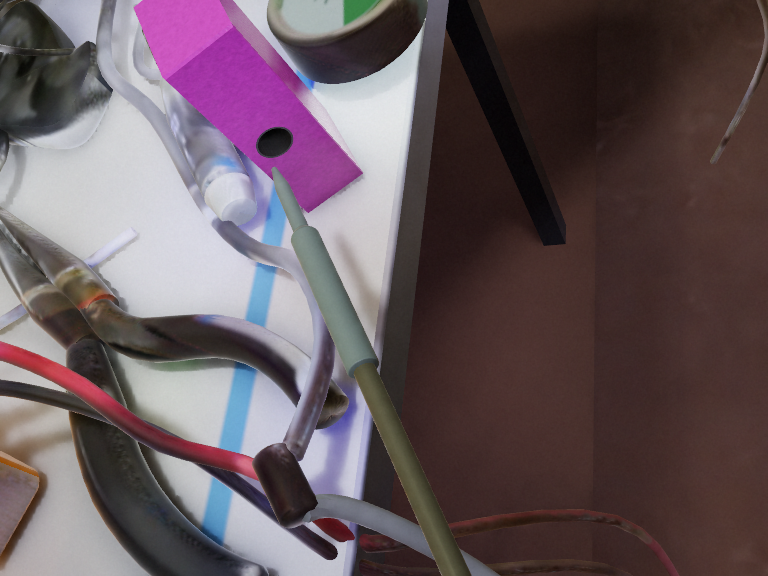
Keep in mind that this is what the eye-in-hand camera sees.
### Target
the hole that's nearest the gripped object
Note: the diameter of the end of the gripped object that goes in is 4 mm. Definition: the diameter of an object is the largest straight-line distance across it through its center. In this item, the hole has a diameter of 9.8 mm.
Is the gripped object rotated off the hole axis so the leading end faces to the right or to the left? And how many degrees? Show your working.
Leading end at [273, 168]
50 mm back along its center line: [335, 304]
If it were straight, that would be at [341, 305]
The difference has a component of 5.4 px to the left
At about 4.33 px/mm, that's 5.4 / 4.33 = 1.2 mm
Its back end leans asin(1.2 / 50) = 1° that way, so its leading end points to the right
So: Right, 1 degree
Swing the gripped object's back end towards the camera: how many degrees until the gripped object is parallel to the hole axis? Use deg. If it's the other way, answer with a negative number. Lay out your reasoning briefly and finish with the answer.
If it were straight, the gripped object would be seen about 44° from end-on
It's seen about 43° from end-on
Its back end leans 44 - 43 = 1° nearer to the camera, so its leading end points further from the camera
So: -1
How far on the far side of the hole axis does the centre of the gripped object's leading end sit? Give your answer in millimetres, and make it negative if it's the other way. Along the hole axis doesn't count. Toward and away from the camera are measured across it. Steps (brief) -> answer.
Leading end at [273, 168], hole at [274, 142]
Gap along the axis ≈ 12.1 mm
Pushed straight in, it lands at [259, 140]
Its miss has a component of 8.5 px nearer to the camera
Scale that way ≈ 2.72 px/mm
Offset = 8.5 / 2.72 = 3.1 mm
So: -3.1
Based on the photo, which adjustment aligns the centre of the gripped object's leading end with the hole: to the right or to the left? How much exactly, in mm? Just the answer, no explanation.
Right, 3.4 mm
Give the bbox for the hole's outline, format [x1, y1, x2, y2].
[257, 128, 291, 156]
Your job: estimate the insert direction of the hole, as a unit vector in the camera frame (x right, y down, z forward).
[-0.39, -0.72, 0.57]
